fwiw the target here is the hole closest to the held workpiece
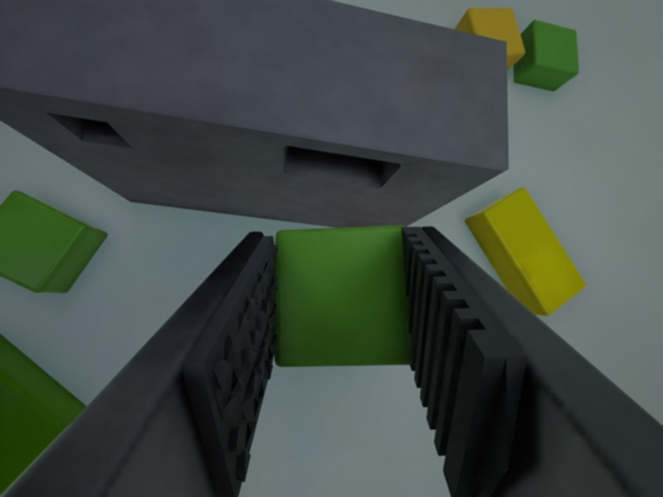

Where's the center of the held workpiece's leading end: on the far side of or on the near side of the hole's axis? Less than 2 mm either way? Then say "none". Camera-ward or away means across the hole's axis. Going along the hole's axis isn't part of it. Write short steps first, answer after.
Leading end at (341, 234), hole at (338, 169)
Gap along the axis ≈ 19.1 mm
Pushed straight in, it lands at (347, 161)
Its miss has a component of 8.8 px to the near side
Scale that way ≈ 1.71 px/mm
Offset = 8.8 / 1.71 = 5.1 mm
=> Near side
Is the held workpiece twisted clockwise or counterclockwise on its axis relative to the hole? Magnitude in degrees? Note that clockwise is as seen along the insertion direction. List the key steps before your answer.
Across its leading end, its midline runs from (282, 237) to (401, 232)
Matched to the hole, that would run from (280, 234) to (397, 235)
So it's rolled about 13° counterclockwise
=> 13° counterclockwise
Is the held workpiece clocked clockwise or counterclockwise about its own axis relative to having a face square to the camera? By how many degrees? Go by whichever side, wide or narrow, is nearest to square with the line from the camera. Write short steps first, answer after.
Across its leading end, its midline runs from (282, 237) to (401, 232)
Square to the camera, that would run from (282, 236) to (401, 232)
So it's rolled about 1° counterclockwise
=> 1° counterclockwise
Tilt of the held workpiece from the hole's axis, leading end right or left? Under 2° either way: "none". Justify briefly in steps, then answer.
Leading end at (341, 234)
20 mm back along its center line: (344, 319)
If it were straight, that would be at (334, 319)
The difference has a component of 9.8 px right
At about 4.34 px/mm, that's 9.8 / 4.34 = 2.3 mm
Its tail end leans asin(2.3 / 20) = 7° that way, so its leading end points left
=> Left
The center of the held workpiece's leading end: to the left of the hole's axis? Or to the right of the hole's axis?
Right
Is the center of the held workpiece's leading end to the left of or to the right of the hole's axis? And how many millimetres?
2.1 mm right
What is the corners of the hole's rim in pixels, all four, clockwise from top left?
(283, 145), (402, 164), (380, 188), (283, 174)
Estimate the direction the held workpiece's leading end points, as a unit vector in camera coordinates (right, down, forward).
[-0.03, -0.98, 0.18]
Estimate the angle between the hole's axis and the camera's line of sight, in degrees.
65
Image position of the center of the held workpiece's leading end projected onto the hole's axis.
(332, 238)
